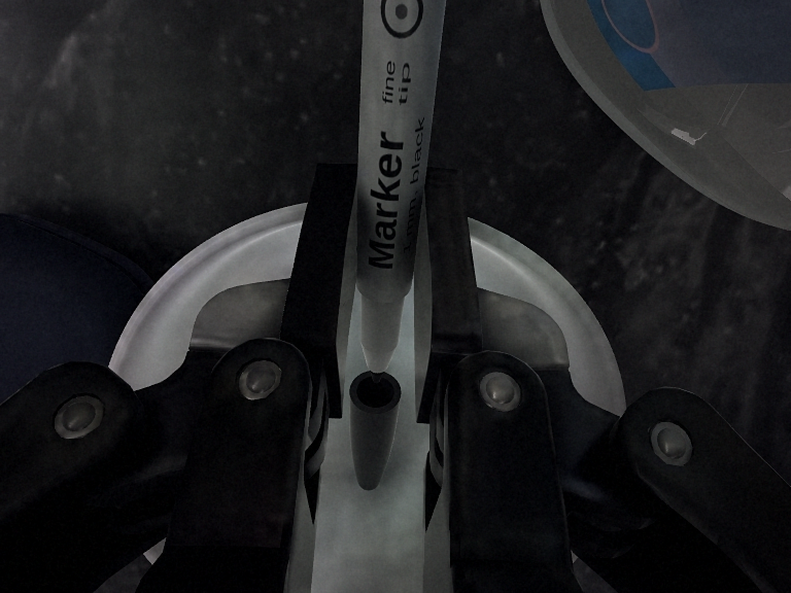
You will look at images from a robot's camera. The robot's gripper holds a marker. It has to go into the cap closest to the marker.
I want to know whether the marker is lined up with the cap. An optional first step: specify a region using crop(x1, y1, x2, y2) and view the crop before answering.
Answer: crop(270, 250, 450, 430)
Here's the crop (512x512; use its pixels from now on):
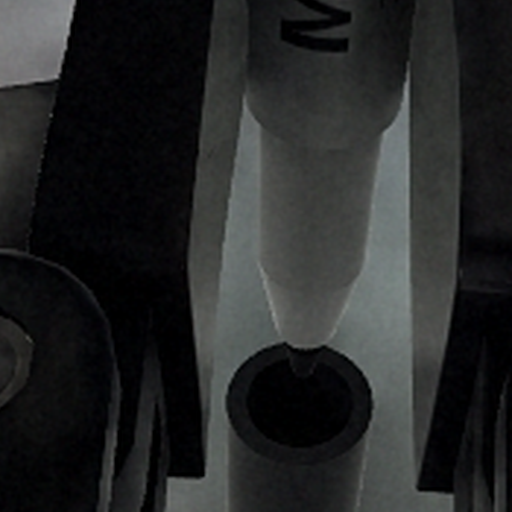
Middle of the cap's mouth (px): (299,401)
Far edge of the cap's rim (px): (303,357)
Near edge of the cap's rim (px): (296,447)
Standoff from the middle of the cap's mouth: 7.5 mm
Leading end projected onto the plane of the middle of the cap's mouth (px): (298,423)

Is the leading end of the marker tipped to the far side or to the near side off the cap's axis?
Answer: Far side

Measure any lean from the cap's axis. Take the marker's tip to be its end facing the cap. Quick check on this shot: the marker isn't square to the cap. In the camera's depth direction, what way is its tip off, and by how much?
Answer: Away from the camera, 2°

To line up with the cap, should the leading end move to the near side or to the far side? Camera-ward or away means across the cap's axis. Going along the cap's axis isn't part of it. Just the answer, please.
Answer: Far side

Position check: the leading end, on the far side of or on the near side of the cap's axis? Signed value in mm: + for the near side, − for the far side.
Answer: +2.3
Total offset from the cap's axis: 2.3 mm
